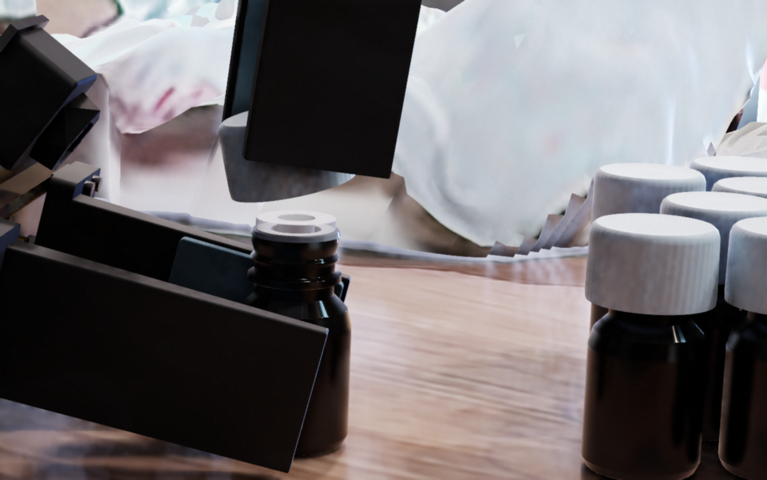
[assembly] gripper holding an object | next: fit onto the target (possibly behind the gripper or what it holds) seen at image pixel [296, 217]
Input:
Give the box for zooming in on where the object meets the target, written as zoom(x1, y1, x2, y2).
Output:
zoom(170, 130, 360, 320)
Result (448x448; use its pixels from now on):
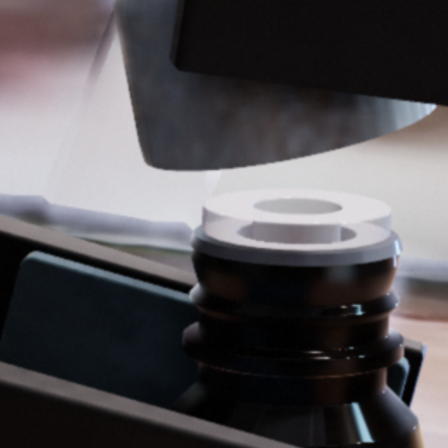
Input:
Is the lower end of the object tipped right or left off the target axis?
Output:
Right
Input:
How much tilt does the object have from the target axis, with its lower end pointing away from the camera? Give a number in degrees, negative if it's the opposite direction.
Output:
+1
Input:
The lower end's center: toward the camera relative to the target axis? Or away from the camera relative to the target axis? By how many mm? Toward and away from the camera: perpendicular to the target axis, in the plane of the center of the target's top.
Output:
4.9 mm away
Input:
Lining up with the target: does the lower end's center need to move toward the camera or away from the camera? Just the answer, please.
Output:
Toward
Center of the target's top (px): (297, 205)
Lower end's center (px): (290, 130)
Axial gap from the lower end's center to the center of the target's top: 6.0 mm
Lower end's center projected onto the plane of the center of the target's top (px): (288, 195)
